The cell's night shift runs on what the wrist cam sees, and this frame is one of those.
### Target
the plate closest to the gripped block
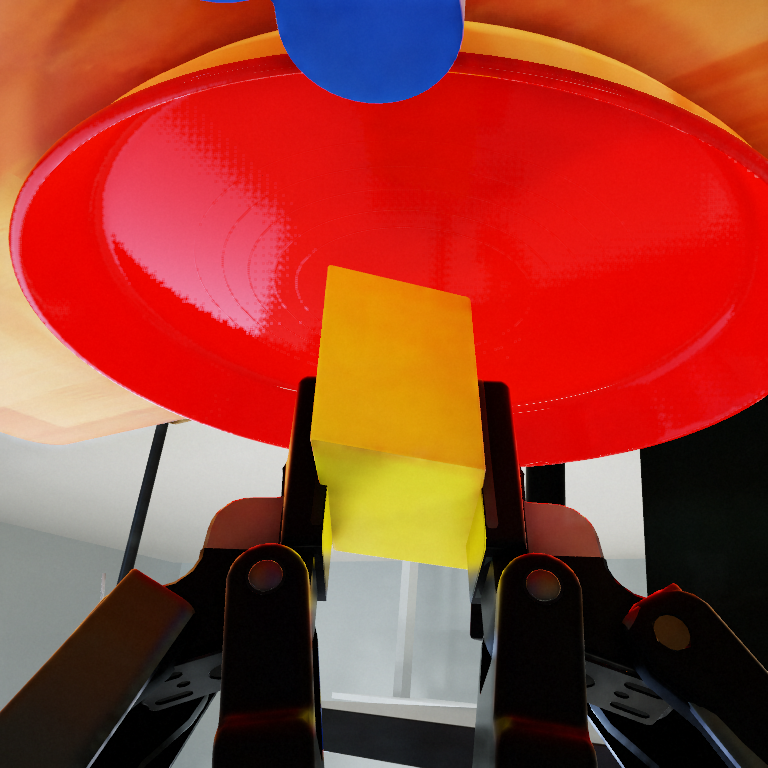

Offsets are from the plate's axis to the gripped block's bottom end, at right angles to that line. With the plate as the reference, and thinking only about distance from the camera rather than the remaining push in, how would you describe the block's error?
Closer to the camera than the target

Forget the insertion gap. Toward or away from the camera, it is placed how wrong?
Too much toward the camera

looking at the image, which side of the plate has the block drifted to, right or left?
left

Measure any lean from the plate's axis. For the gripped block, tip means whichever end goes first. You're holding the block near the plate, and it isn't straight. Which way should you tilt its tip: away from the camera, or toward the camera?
toward

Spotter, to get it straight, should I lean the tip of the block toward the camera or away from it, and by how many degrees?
Toward the camera, 15°

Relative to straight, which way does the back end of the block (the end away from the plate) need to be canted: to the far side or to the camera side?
Far side

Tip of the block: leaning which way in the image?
Left

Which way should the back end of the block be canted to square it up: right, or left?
It should be canted left.
